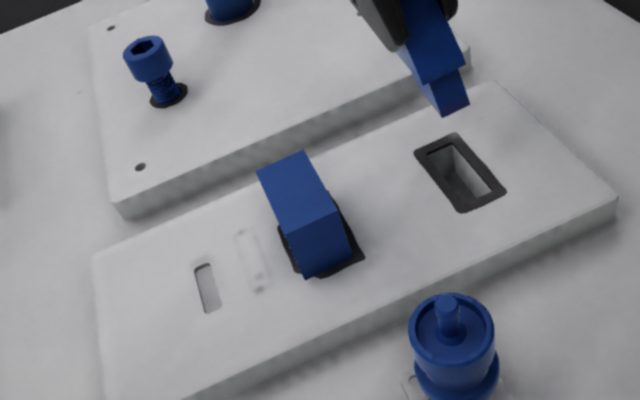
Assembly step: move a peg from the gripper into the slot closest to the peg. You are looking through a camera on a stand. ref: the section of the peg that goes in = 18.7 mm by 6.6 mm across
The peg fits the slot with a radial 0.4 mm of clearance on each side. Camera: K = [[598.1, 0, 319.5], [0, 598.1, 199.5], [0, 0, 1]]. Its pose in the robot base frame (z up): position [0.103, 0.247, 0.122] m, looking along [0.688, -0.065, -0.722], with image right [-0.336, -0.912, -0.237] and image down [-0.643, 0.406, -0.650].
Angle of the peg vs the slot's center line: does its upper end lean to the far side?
yes

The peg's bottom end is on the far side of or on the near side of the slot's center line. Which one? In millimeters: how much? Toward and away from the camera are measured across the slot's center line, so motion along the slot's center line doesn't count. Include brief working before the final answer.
Bottom at (442, 95), slot at (458, 171)
Gap along the axis ≈ 16.6 mm
Pushed straight in, it lands at (448, 147)
Its miss has a component of 24.9 px to the far side
Scale that way ≈ 2.95 px/mm
Offset = 24.9 / 2.95 = 8.4 mm
So: 8.4 mm to the far side

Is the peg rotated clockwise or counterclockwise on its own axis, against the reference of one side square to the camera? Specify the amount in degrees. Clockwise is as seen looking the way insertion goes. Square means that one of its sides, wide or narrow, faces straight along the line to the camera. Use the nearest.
10 deg counterclockwise

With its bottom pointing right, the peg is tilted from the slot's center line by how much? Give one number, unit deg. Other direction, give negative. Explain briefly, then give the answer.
Bottom at (442, 95)
20 mm back along its center line: (412, 16)
If it were straight, that would be at (433, 18)
The difference has a component of 21.2 px left
At about 4.98 px/mm, that's 21.2 / 4.98 = 4.3 mm
Its upper end leans asin(4.3 / 20) = 12° that way, so its bottom points right
So: 12

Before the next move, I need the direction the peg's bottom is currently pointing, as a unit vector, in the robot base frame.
[-0.24, -0.13, -0.96]

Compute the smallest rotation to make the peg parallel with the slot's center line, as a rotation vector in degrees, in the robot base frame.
[7, -14, 0]

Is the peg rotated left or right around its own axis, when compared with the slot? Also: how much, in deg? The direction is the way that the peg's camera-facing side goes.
6 deg left
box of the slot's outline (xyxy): [424, 141, 494, 204]
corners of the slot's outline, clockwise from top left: (424, 153), (452, 141), (494, 190), (464, 204)
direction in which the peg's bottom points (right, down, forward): [0.42, 0.73, 0.54]
